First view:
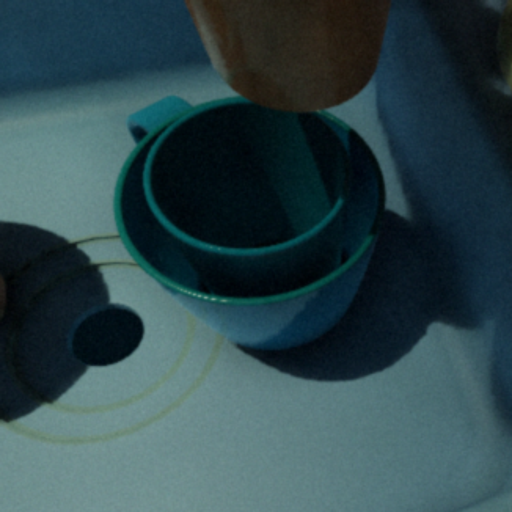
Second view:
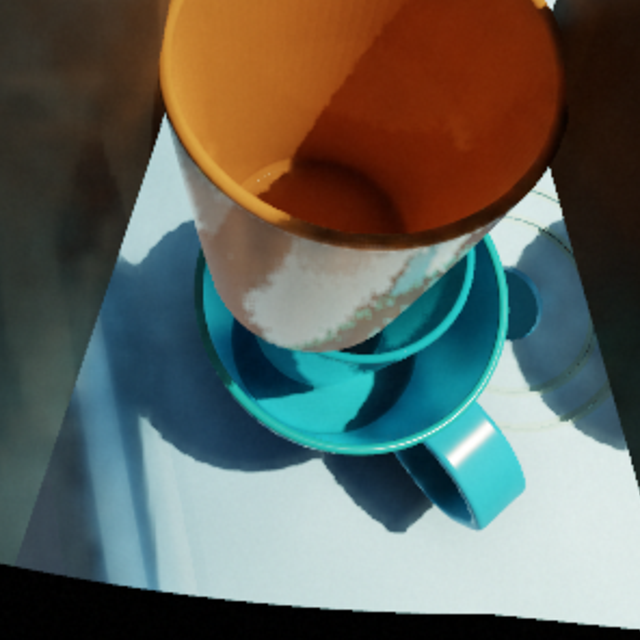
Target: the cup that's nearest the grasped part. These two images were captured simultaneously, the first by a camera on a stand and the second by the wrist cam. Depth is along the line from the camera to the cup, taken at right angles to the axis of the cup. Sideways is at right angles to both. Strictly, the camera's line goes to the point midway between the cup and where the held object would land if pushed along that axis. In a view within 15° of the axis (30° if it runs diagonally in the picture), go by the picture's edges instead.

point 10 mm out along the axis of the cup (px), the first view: [242, 137]
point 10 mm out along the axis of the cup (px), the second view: [369, 225]
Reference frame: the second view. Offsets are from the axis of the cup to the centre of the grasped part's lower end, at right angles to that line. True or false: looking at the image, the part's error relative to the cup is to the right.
False
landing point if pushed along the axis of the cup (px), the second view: [294, 295]
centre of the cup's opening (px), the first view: [250, 170]
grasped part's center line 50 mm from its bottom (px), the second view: [362, 67]
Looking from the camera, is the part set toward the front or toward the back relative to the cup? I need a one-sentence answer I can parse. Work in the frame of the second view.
It is set toward the front.
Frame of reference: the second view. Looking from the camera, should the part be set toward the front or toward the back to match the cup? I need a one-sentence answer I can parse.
It should be set toward the back.
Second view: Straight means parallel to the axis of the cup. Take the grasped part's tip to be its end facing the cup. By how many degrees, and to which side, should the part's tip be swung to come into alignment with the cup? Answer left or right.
3 degrees, left
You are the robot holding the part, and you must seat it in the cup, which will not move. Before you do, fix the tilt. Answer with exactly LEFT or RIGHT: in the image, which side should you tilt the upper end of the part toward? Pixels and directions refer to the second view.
RIGHT
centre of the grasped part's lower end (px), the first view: [296, 50]
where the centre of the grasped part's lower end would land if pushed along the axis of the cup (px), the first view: [306, 135]
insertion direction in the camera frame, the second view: [-0.08, 0.40, 0.91]
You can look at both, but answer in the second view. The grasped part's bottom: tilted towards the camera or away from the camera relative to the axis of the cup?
towards
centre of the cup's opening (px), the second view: [359, 244]
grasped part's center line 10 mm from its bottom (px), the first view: [292, 8]
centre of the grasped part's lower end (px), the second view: [311, 252]
